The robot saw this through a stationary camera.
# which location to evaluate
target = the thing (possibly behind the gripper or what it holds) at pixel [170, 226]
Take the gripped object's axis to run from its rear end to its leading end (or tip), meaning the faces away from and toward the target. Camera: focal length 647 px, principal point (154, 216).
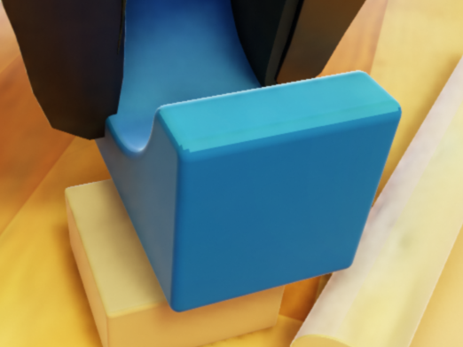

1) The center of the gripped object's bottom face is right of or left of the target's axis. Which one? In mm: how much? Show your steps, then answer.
Leading end at (191, 168), target at (170, 226)
Gap along the axis ≈ 1.7 mm
Pushed straight on, it lands at (190, 176)
Its miss has a component of 18.0 px right
Scale that way ≈ 5.85 px/mm
Offset = 18.0 / 5.85 = 3.1 mm
Answer: 3.1 mm right
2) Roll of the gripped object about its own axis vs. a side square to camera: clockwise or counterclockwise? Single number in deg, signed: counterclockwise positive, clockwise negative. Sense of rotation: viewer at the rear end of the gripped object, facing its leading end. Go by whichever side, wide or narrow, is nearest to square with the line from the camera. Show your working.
Across its leading end, its midline runs from (112, 185) to (265, 153)
Square to the camera, that would run from (110, 163) to (273, 174)
So it's rolled about 24° counterclockwise
Answer: 24
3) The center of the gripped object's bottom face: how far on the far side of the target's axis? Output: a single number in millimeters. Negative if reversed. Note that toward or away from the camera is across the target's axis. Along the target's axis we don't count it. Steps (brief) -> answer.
Leading end at (191, 168), target at (170, 226)
Gap along the axis ≈ 1.7 mm
Pushed straight on, it lands at (190, 176)
Its miss has a component of 51.3 px farther from the camera
Scale that way ≈ 3.95 px/mm
Offset = 51.3 / 3.95 = 13.0 mm
Answer: 13.0
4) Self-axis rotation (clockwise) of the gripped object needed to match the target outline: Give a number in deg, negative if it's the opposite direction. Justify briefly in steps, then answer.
Across its leading end, its midline runs from (112, 185) to (265, 153)
Matched to the target, that would run from (112, 185) to (265, 153)
So it's rolled about 0°
Answer: 0
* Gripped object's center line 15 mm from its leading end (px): (196, 96)
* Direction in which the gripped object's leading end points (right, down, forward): [-0.02, 0.73, 0.69]
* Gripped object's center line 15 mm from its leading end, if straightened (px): (196, 96)
